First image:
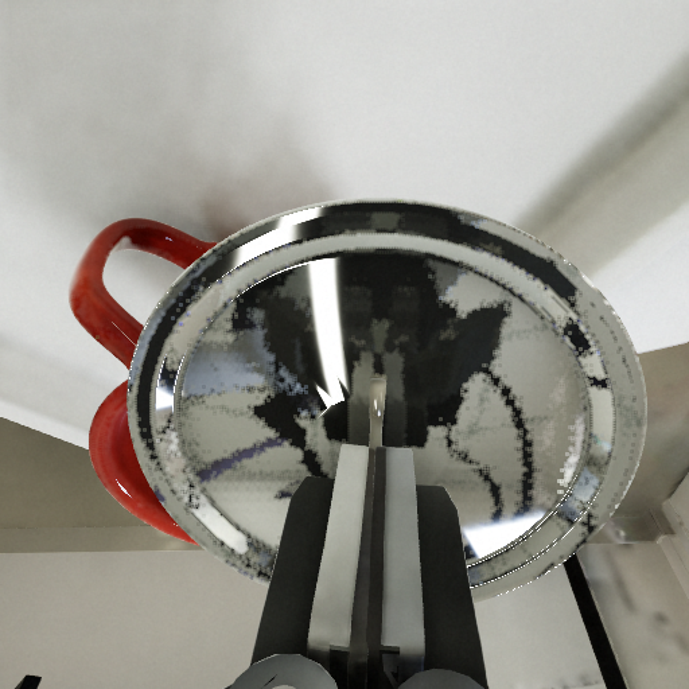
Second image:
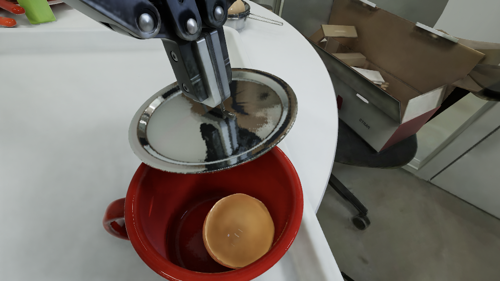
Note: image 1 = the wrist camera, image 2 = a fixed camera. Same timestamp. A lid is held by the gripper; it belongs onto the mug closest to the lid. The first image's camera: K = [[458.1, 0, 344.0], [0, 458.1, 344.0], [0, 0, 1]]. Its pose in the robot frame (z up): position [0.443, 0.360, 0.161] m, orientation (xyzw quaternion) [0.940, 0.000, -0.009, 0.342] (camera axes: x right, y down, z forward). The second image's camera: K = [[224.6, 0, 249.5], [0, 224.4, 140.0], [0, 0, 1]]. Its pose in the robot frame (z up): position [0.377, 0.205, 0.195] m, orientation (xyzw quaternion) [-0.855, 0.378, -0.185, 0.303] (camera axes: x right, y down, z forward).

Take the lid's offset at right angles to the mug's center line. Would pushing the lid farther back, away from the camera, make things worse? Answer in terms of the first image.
No
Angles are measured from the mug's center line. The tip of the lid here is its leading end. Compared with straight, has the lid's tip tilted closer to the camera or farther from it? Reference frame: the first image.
Farther from the camera.
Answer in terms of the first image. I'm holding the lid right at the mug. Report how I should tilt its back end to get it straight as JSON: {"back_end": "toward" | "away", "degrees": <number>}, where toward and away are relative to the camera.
{"back_end": "away", "degrees": 12}
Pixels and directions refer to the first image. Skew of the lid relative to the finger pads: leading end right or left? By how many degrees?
Hard to tell from this view: probably between 66 degrees left and 21 degrees right. A closer look or another angle would help.
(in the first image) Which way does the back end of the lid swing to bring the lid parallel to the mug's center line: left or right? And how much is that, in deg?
right, 5 degrees
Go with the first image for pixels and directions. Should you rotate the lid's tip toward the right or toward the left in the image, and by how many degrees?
Toward the left, 5°
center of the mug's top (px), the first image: (262, 482)
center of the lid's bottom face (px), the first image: (374, 444)
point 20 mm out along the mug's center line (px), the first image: (249, 554)
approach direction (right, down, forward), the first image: [0.02, -0.64, 0.77]
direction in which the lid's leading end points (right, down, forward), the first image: [0.08, -0.46, 0.89]
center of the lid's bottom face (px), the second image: (215, 112)
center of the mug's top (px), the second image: (218, 185)
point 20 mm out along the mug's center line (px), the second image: (218, 164)
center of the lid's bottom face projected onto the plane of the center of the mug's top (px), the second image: (215, 126)
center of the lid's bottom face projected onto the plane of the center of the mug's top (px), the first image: (372, 401)
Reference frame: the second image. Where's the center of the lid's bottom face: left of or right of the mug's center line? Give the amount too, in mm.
left, 0.7 mm
